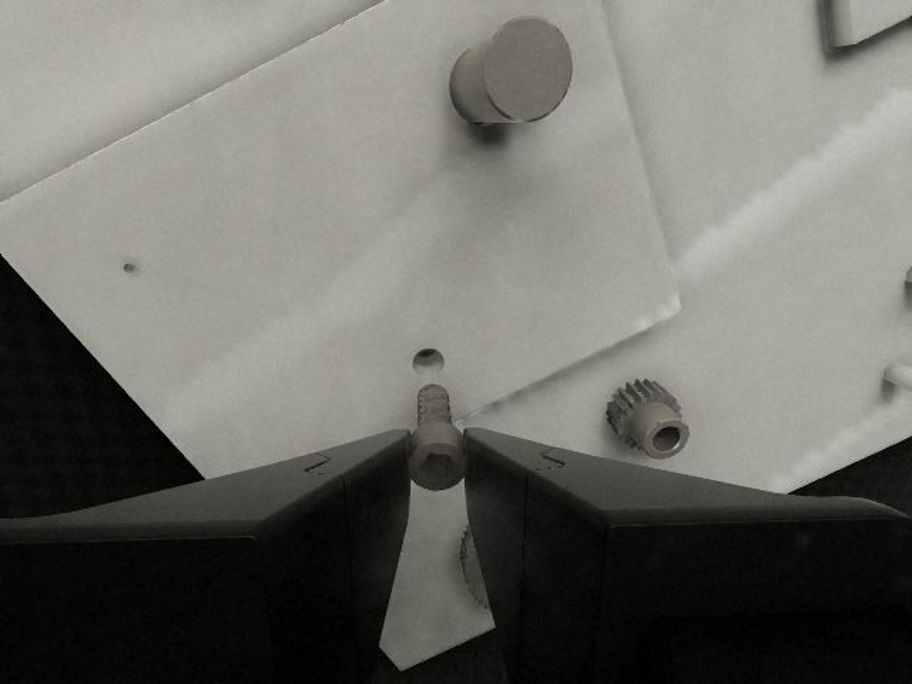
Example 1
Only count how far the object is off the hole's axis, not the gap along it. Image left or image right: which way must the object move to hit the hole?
Image right

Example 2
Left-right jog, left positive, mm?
-1 mm

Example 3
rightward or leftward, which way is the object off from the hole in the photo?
leftward

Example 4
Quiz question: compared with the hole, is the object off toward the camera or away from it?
Away from it

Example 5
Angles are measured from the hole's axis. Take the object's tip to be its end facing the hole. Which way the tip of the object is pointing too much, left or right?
It points too much to the right.

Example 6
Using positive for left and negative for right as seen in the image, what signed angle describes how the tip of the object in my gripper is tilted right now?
-4°

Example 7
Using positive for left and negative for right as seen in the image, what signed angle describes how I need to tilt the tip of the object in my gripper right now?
4°
